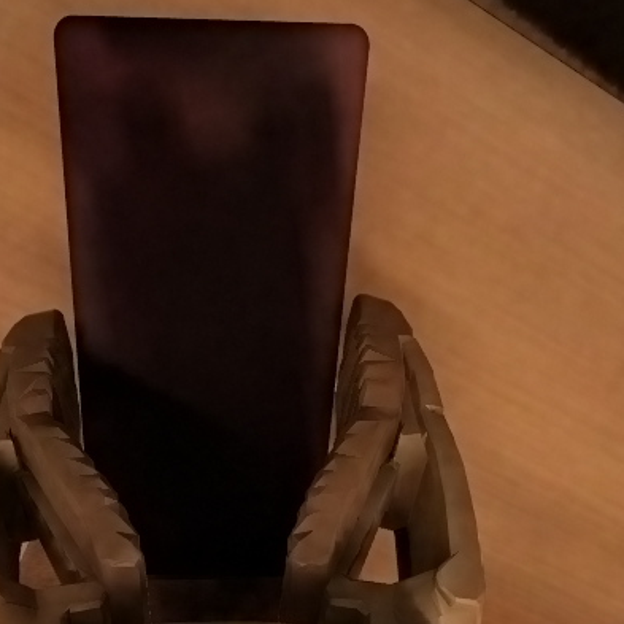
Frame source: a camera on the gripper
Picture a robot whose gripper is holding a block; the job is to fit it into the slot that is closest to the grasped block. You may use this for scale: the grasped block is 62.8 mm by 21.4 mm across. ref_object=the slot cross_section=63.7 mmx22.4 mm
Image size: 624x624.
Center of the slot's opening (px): x=201, y=558
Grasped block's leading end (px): x=204, y=560
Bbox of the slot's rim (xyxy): [88, 538, 312, 581]
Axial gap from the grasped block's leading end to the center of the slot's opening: 2 mm
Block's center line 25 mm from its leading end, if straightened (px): x=200, y=482
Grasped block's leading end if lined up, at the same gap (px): x=201, y=552

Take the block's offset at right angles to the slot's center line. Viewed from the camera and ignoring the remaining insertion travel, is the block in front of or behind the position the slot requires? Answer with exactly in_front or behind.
in_front

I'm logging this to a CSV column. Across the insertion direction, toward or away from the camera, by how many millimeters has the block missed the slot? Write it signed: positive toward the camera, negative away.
5

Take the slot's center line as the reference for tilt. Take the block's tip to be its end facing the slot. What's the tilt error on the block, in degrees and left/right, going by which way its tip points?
3° left

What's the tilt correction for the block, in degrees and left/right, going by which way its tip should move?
3° right
